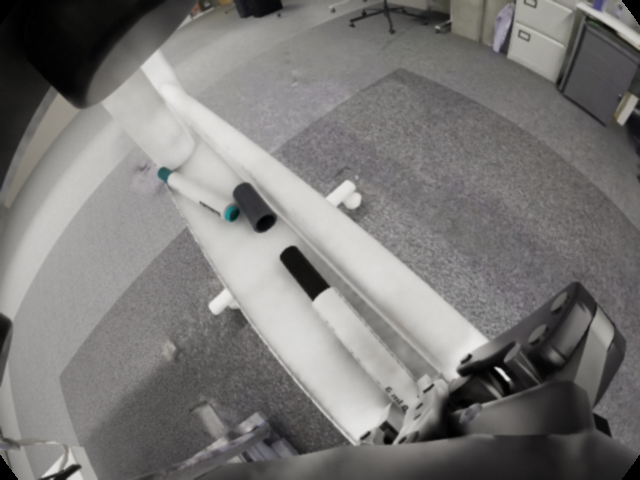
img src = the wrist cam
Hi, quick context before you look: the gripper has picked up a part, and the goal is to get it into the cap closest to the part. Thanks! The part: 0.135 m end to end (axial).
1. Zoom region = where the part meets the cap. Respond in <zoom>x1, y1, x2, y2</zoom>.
<zoom>220, 160, 350, 290</zoom>
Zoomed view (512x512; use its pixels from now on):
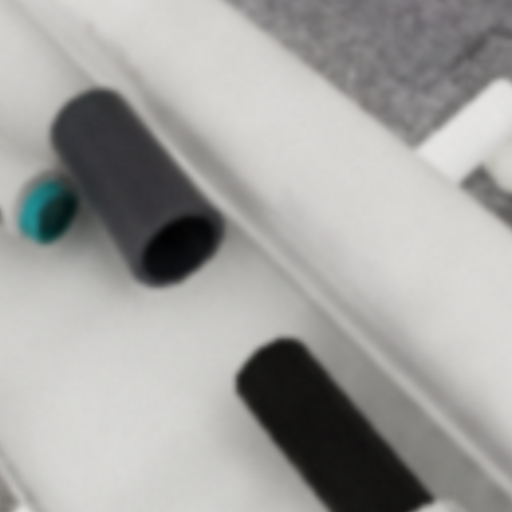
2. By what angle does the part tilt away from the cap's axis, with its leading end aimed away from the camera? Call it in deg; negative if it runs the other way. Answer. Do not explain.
0
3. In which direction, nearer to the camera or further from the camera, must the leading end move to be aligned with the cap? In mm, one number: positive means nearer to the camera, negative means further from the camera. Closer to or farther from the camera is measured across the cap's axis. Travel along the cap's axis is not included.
-1.7
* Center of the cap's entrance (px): (178, 246)
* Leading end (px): (268, 366)
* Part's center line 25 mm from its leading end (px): (356, 475)
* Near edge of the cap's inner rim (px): (162, 225)
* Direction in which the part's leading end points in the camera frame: [-0.60, -0.65, 0.46]
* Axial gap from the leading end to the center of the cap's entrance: 32.8 mm
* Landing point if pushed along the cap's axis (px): (175, 241)
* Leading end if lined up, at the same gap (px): (271, 371)
